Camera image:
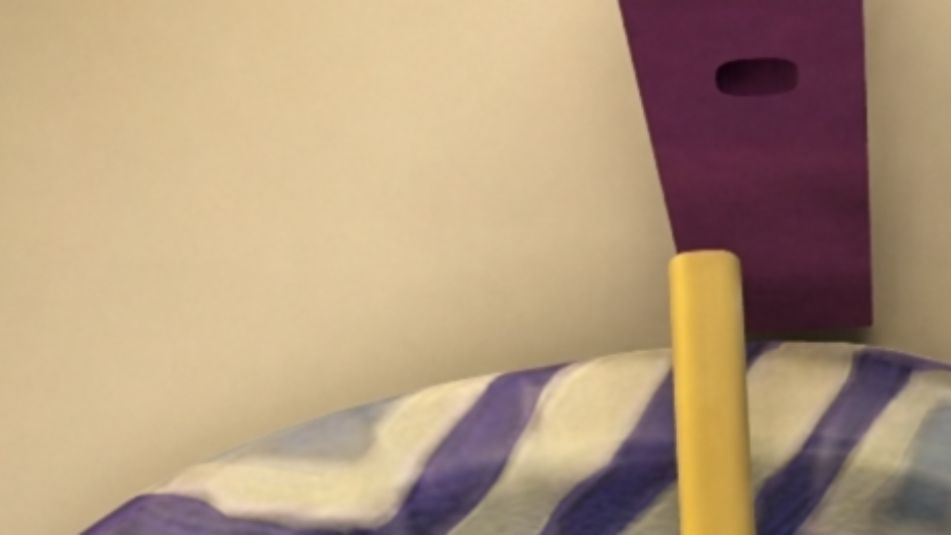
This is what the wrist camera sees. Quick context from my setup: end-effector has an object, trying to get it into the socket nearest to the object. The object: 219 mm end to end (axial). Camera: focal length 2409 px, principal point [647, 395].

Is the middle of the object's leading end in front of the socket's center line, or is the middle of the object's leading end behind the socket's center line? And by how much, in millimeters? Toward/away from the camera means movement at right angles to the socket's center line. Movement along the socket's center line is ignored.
In front, 2 mm

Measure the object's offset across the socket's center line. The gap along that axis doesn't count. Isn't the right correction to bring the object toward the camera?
No

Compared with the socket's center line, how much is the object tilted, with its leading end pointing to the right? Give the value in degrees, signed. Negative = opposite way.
-1

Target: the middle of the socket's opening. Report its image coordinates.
[757, 77]

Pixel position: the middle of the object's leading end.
[704, 262]

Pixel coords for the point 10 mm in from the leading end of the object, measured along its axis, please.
[711, 396]

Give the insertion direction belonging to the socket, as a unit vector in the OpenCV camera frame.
[-0.02, -0.95, 0.32]

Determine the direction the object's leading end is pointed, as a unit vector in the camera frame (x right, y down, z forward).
[-0.04, -0.94, 0.33]

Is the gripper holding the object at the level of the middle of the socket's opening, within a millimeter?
No

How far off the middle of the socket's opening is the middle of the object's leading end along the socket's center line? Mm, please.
16 mm

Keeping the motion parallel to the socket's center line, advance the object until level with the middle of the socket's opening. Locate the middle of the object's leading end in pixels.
[698, 64]
